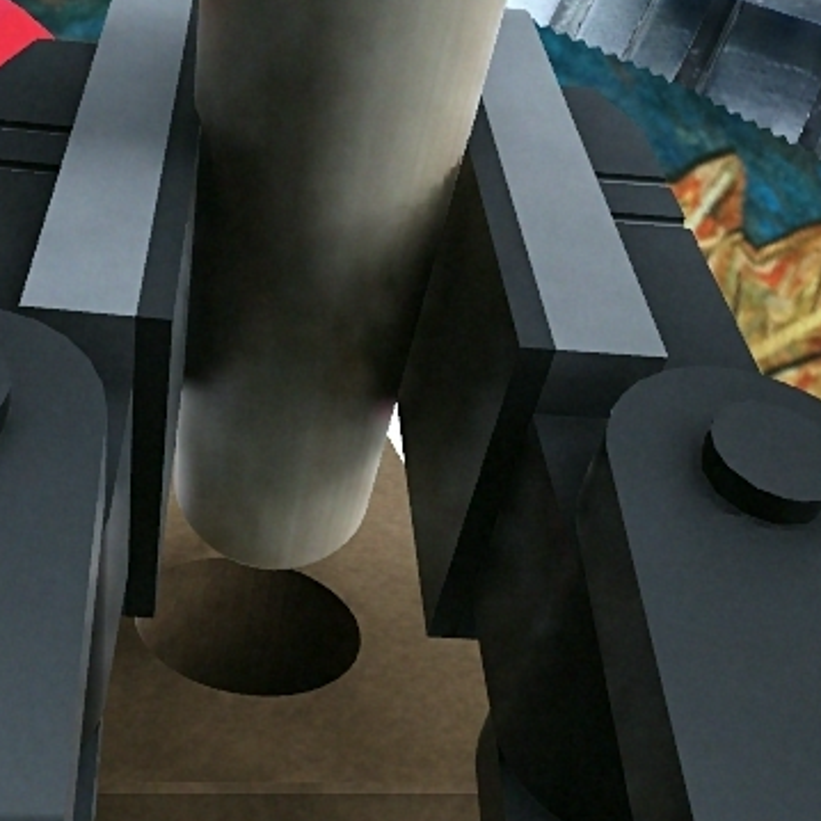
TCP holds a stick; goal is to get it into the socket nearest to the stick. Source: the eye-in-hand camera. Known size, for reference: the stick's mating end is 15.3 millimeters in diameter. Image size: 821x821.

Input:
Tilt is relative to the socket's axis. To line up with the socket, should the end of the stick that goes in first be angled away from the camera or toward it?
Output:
toward

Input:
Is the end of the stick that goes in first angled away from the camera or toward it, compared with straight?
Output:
away
